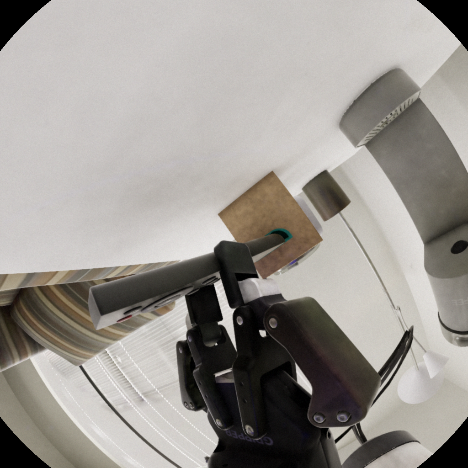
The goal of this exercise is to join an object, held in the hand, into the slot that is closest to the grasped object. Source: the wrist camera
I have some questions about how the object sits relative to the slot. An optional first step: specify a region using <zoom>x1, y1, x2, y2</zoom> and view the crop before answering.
<zoom>120, 140, 380, 400</zoom>
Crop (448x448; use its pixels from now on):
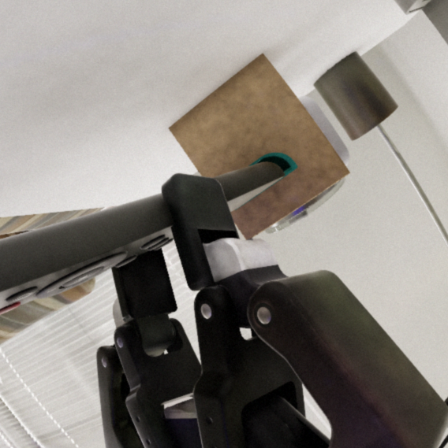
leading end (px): (253, 182)
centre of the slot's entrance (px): (257, 177)
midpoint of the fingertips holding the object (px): (155, 205)
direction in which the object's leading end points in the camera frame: [0.60, -0.14, 0.79]
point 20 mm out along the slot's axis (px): (251, 183)
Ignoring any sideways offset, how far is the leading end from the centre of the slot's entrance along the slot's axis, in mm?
Can't tell exactly when looking along the axis: about 4 to 25 mm. A side view would settle it.
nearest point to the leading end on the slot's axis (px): (253, 180)
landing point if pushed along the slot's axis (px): (257, 178)
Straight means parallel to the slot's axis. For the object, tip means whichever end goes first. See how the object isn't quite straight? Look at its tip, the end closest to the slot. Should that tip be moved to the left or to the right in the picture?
Left
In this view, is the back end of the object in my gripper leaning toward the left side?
Yes
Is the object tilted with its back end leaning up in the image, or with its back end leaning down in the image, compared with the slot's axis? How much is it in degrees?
down, 3.1°
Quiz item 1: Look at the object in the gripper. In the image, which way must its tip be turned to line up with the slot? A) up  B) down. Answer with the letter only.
B
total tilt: 18.5°
